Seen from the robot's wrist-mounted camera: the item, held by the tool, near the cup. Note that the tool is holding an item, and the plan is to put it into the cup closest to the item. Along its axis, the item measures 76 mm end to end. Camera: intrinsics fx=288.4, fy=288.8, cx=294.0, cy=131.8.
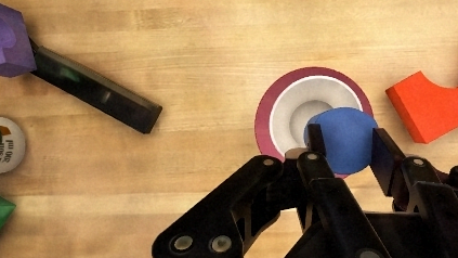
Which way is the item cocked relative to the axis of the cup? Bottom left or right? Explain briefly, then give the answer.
Bottom at (327, 135)
50 mm back along its center line: (339, 138)
If it were straight, that would be at (332, 136)
The difference has a component of 6.8 px right
At about 1.54 px/mm, that's 6.8 / 1.54 = 4.4 mm
Its tail end leans asin(4.4 / 50) = 5° that way, so its bottom points left
Answer: Left
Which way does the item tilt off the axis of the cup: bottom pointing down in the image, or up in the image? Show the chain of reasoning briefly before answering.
Bottom at (327, 135)
50 mm back along its center line: (339, 138)
If it were straight, that would be at (332, 136)
The difference has a component of 2.1 px down in the image
At about 1.53 px/mm, that's 2.1 / 1.53 = 1.4 mm
Its tail end leans asin(1.4 / 50) = 2° that way, so its bottom points up in the image
Answer: Up
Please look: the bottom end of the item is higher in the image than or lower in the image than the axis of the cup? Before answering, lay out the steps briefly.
Bottom at (327, 135), cup at (315, 122)
Gap along the axis ≈ 4.9 mm
Pushed straight in, it lands at (327, 135)
Its miss has a component of 13.4 px down in the image
Scale that way ≈ 1.19 px/mm
Offset = 13.4 / 1.19 = 11.3 mm
Answer: Lower
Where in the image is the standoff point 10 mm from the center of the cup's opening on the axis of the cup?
(316, 121)
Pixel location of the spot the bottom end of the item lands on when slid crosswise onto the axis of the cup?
(316, 121)
